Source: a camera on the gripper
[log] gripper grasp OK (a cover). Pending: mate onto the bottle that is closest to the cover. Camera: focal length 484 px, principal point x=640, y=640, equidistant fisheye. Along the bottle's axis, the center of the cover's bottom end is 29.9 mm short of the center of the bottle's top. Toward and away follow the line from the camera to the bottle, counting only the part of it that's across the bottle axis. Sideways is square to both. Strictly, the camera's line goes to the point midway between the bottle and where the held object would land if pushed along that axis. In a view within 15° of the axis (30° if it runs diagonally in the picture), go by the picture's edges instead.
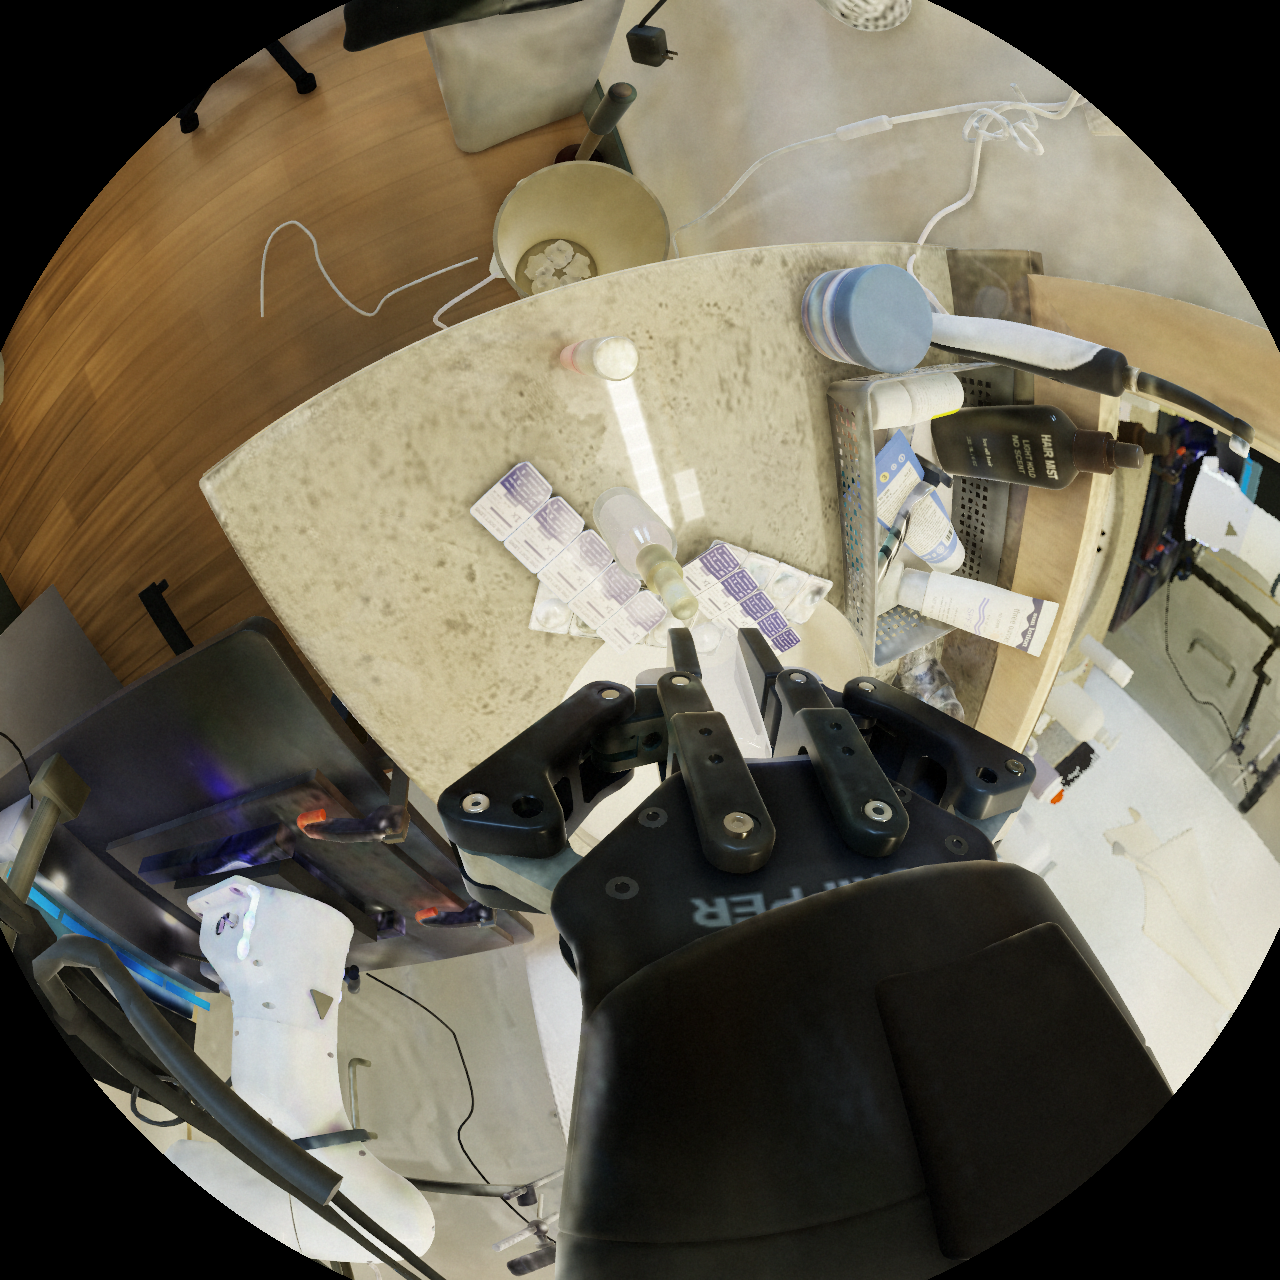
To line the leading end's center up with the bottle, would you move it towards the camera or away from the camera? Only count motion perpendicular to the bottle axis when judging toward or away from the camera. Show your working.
Leading end at x=708, y=645, bottle at x=686, y=608
Gap along the axis ≈ 29.9 mm
Pushed straight on, it lands at x=682, y=605
Its miss has a component of 5.3 px towards the camera
Scale that way ≈ 1.96 px/mm
Offset = 5.3 / 1.96 = 2.7 mm
=> away
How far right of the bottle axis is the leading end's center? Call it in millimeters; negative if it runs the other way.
-0.5
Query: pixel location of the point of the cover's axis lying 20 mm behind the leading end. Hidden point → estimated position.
x=718, y=682
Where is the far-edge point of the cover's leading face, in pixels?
x=721, y=664
